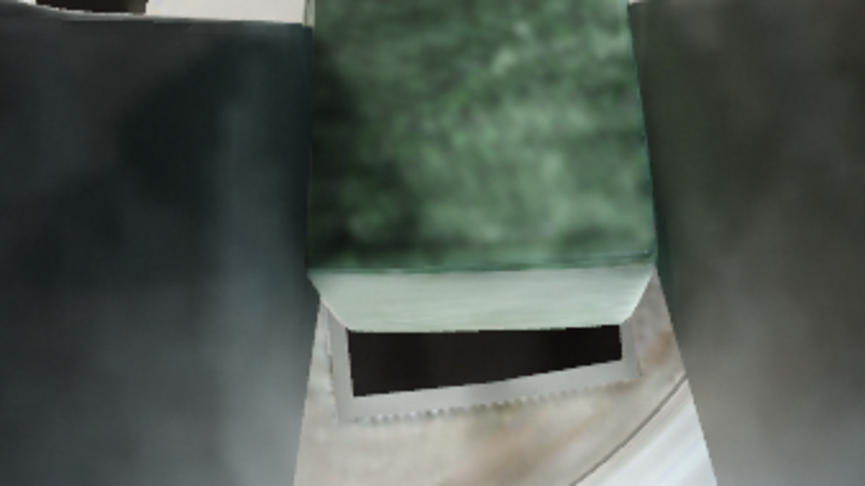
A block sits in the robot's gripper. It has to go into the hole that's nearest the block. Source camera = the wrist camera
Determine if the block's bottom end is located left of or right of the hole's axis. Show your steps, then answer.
Lower end at x=477, y=194, hole at x=466, y=255
Gap along the axis ≈ 16.9 mm
Pushed straight in, it lands at x=479, y=230
Its miss has a component of 14.4 px right
Scale that way ≈ 8.11 px/mm
Offset = 14.4 / 8.11 = 1.8 mm
So: right
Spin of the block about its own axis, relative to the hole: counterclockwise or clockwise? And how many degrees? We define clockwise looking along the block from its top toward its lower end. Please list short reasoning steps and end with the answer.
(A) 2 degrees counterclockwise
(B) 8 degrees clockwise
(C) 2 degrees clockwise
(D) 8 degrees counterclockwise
Across its lower end, its midline runs from x=344, y=199 to x=614, y=189
Matched to the hole, that would run from x=345, y=217 to x=611, y=171
So it's rolled about 8° clockwise
So: B
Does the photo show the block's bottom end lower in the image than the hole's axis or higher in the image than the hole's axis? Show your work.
Lower end at x=477, y=194, hole at x=466, y=255
Gap along the axis ≈ 16.9 mm
Pushed straight in, it lands at x=479, y=230
Its miss has a component of 25.4 px up in the image
Scale that way ≈ 8.1 px/mm
Offset = 25.4 / 8.1 = 3.1 mm
So: higher
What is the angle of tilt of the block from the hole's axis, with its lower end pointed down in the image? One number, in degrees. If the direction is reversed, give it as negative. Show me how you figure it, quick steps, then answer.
Lower end at x=477, y=194
20 mm back along its center line: x=471, y=134
If it were straight, that would be at x=474, y=139
The difference has a component of 4.7 px up in the image
At about 10.21 px/mm, that's 4.7 / 10.21 = 0.5 mm
Its top leans asin(0.5 / 20) = 1° that way, so its lower end points down in the image
So: 1
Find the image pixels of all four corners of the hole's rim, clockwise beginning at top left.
x=303, y=147, x=582, y=100, x=649, y=378, x=337, y=427
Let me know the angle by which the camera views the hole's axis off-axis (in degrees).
12 degrees
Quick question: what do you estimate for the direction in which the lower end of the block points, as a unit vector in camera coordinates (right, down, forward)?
[0.12, 0.45, 0.88]
